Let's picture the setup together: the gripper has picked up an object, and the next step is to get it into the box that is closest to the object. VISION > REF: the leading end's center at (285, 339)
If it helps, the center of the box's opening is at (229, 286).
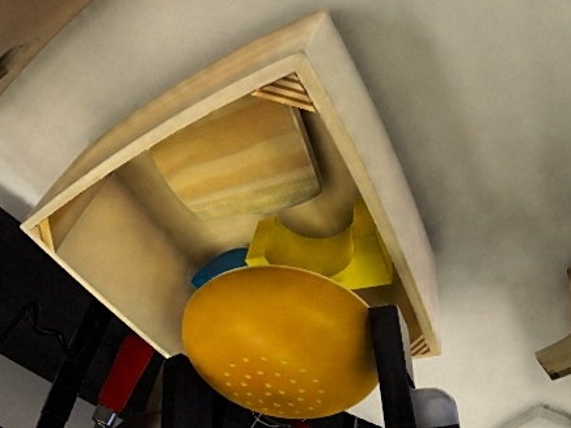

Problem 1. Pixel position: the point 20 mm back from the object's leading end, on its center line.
(273, 386)
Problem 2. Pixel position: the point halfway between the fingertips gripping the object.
(275, 322)
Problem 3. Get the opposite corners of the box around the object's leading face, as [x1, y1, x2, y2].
[190, 262, 386, 393]
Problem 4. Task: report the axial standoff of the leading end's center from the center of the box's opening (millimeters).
18.6 mm
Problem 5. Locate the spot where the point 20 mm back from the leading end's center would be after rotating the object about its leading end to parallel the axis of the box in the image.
(275, 389)
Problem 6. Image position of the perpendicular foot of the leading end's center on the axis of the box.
(216, 325)
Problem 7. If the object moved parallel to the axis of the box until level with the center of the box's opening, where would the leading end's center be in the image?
(293, 298)
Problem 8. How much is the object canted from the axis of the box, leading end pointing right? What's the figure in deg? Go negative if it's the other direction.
2
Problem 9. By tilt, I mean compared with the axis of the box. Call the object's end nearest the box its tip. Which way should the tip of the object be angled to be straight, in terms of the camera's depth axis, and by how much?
Toward the camera, 4°
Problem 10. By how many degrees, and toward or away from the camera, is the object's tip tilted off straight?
4 degrees, away from the camera.
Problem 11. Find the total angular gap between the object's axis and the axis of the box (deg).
4°
